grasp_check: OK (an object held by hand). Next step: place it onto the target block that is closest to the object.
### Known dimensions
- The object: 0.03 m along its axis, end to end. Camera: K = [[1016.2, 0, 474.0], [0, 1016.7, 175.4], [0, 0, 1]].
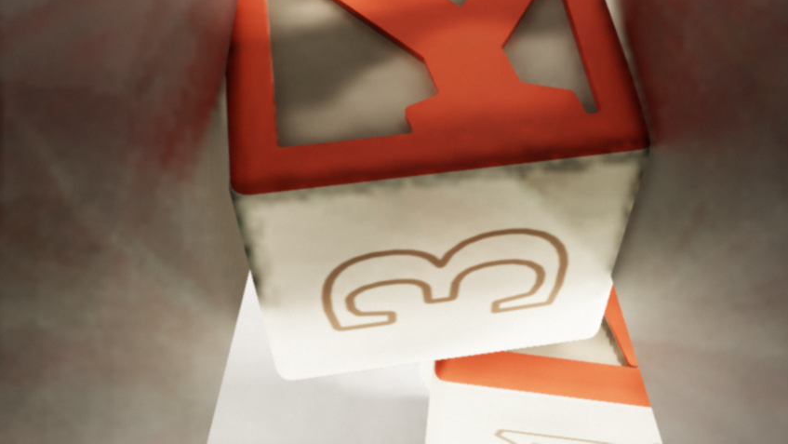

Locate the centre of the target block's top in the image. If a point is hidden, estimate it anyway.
(598, 256)
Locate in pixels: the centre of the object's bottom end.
(419, 228)
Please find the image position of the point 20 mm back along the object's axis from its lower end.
(420, 99)
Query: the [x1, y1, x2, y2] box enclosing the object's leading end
[260, 99, 601, 387]
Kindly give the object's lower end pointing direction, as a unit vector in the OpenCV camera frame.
[-0.04, 0.59, 0.81]
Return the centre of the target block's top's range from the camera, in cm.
10.5 cm
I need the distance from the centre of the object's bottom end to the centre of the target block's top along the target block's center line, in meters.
0.0020 m
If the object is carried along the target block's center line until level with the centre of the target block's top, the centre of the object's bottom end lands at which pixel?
(419, 237)
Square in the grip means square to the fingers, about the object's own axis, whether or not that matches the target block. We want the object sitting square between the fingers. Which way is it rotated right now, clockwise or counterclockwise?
Right now it's rotated counterclockwise, by 7°.
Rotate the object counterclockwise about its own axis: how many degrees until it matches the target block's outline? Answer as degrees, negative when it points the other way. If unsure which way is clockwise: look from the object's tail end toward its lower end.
-16
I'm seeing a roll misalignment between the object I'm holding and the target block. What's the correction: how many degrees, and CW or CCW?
16° CW
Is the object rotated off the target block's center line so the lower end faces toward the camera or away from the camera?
toward
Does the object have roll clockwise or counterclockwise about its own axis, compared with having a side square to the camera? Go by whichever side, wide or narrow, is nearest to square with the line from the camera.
counterclockwise
